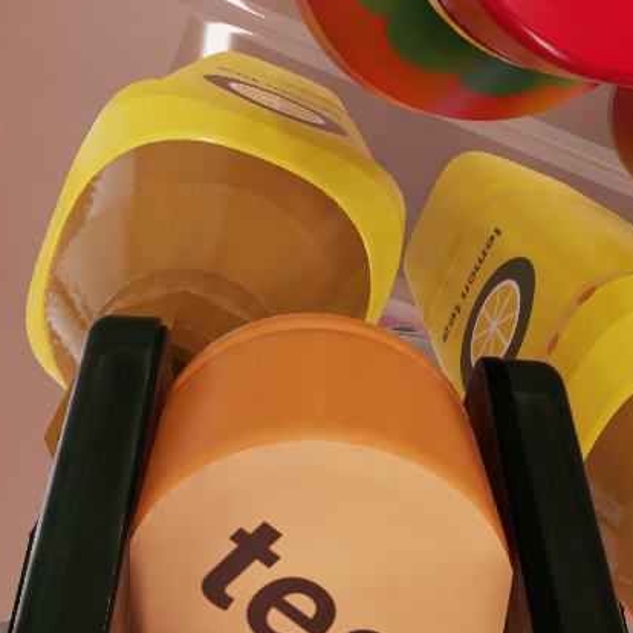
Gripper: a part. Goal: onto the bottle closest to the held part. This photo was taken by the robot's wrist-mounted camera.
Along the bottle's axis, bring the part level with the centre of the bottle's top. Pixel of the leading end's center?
(310, 411)
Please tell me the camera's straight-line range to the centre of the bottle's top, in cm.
9.8 cm
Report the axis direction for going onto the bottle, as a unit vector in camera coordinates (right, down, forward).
[0.05, -0.22, 0.98]
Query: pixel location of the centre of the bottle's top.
(158, 448)
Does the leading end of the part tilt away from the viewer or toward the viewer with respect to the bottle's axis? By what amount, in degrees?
toward, 5 degrees
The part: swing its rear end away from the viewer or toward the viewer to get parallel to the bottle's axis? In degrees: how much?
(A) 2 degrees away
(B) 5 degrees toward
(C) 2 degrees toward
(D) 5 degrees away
B
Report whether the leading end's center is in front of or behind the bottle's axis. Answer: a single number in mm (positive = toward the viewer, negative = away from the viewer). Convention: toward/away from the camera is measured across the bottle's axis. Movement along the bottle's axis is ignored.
+7.2
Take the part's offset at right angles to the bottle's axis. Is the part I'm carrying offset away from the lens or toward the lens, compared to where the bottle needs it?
It's offset toward the lens.
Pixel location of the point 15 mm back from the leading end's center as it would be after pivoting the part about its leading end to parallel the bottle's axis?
(315, 546)
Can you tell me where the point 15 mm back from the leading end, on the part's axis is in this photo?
(313, 559)
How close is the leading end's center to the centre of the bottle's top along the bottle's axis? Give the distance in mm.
8.6 mm
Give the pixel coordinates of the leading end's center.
(311, 451)
